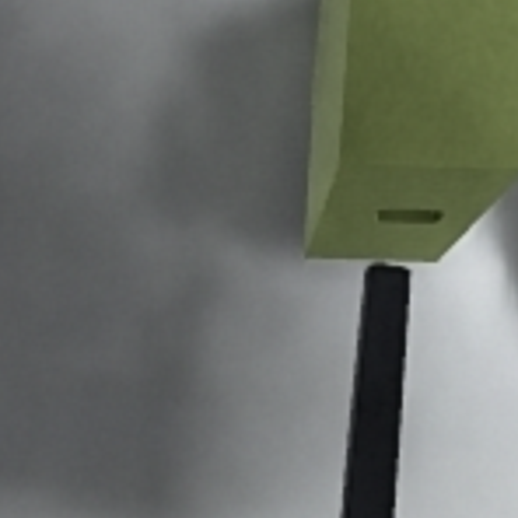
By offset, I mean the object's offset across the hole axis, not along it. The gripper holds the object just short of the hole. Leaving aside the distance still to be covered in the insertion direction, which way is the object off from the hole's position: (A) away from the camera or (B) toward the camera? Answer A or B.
B

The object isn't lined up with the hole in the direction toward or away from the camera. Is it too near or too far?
Too near

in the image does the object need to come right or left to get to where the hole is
right

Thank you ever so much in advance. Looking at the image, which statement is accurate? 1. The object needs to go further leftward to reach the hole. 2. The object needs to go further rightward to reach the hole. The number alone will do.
2

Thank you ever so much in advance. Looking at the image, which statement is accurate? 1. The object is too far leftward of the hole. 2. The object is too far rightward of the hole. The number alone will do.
1
